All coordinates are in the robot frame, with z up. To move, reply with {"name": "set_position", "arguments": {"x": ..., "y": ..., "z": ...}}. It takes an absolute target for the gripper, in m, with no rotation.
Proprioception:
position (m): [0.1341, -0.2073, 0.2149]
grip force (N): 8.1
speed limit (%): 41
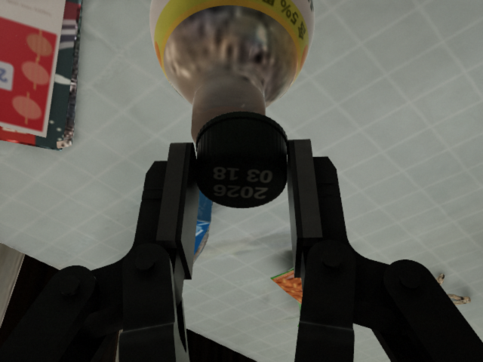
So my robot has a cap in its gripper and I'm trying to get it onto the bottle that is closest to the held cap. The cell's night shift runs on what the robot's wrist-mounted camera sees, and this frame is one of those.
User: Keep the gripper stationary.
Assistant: {"name": "set_position", "arguments": {"x": 0.1341, "y": -0.2073, "z": 0.2149}}

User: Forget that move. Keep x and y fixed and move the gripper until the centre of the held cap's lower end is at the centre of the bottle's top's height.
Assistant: {"name": "set_position", "arguments": {"x": 0.1341, "y": -0.2073, "z": 0.2110}}
